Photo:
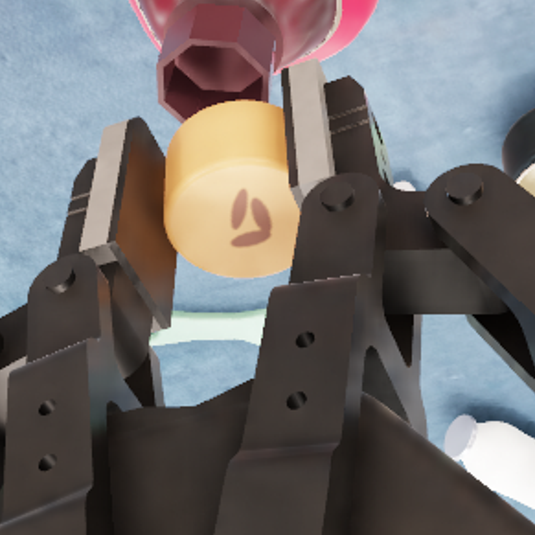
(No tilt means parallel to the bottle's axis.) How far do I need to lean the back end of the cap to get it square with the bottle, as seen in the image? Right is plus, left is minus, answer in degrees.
-7.4°
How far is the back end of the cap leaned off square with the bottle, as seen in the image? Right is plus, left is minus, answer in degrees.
7.4°
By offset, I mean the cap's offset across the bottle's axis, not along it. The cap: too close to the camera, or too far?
Too far
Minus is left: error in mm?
9.0 mm
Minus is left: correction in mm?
-9.0 mm
